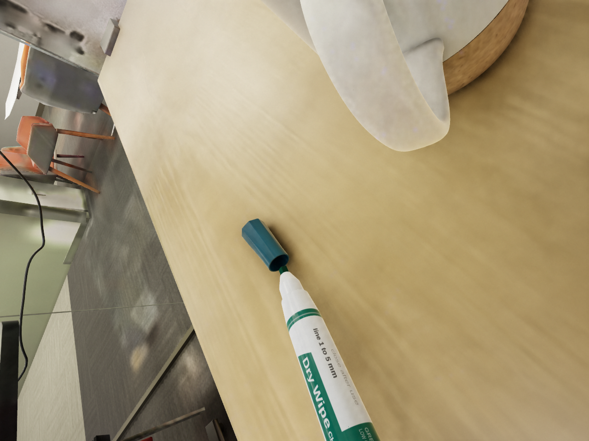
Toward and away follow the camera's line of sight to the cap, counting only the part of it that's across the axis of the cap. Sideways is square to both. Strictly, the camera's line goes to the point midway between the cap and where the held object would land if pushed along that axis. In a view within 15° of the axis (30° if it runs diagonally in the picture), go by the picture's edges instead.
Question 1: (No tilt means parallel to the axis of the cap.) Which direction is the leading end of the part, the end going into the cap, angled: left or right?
right
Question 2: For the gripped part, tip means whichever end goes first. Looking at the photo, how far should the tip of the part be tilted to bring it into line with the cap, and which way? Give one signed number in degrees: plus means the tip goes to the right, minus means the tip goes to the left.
-12°
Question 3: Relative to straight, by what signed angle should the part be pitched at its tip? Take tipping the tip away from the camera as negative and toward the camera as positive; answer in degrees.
+10°
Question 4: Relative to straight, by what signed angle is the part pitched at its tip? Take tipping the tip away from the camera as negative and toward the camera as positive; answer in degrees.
-10°
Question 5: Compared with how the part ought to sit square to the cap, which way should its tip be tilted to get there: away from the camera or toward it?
Toward it
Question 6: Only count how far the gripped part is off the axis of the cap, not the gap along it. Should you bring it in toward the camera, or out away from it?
Out away from it
